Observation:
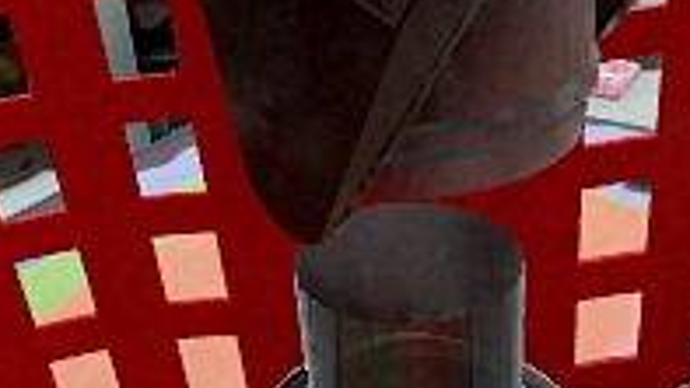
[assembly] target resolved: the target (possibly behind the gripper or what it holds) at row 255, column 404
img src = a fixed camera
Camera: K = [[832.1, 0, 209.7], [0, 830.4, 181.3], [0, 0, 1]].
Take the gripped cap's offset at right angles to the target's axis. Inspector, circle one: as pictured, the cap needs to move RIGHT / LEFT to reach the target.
Left
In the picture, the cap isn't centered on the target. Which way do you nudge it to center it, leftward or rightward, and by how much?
Leftward, 1 mm
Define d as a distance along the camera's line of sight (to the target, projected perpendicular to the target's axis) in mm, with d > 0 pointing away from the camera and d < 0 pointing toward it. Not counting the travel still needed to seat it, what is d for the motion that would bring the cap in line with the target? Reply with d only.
-2
